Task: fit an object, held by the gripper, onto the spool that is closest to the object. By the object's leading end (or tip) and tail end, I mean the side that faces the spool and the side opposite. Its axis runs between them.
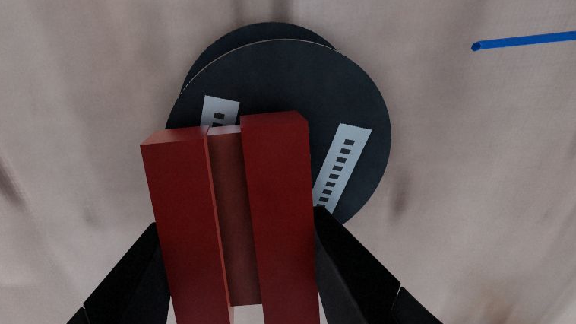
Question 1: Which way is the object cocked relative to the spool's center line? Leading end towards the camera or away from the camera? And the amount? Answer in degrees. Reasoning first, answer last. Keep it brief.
If it were straight, the object would be seen about 38° from end-on
It's seen about 26° from end-on
Its tail end leans 38 - 26 = 12° towards the camera, so its leading end points away from the camera
Answer: 12° away

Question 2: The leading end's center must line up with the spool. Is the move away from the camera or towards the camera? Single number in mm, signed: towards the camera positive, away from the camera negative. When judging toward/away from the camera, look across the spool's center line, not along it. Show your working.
Leading end at [234, 225], spool at [274, 165]
Gap along the axis ≈ 10.0 mm
Pushed straight on, it lands at [234, 207]
Its miss has a component of 38.3 px away from the camera
Scale that way ≈ 2.59 px/mm
Offset = 38.3 / 2.59 = 14.8 mm
Answer: 14.8

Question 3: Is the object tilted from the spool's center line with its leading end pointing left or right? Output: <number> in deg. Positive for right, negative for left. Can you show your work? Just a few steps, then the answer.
Leading end at [234, 225]
10 mm back along its center line: [234, 240]
If it were straight, that would be at [234, 245]
The difference has a component of 0.4 px right
At about 3.35 px/mm, that's 0.4 / 3.35 = 0.1 mm
Its tail end leans asin(0.1 / 10) = 1° that way, so its leading end points left
Answer: -1
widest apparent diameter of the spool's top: 234 px
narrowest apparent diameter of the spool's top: 206 px
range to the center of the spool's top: 11.0 cm
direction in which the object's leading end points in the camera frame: [0.03, -0.43, 0.90]
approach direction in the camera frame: [0.02, -0.59, 0.80]
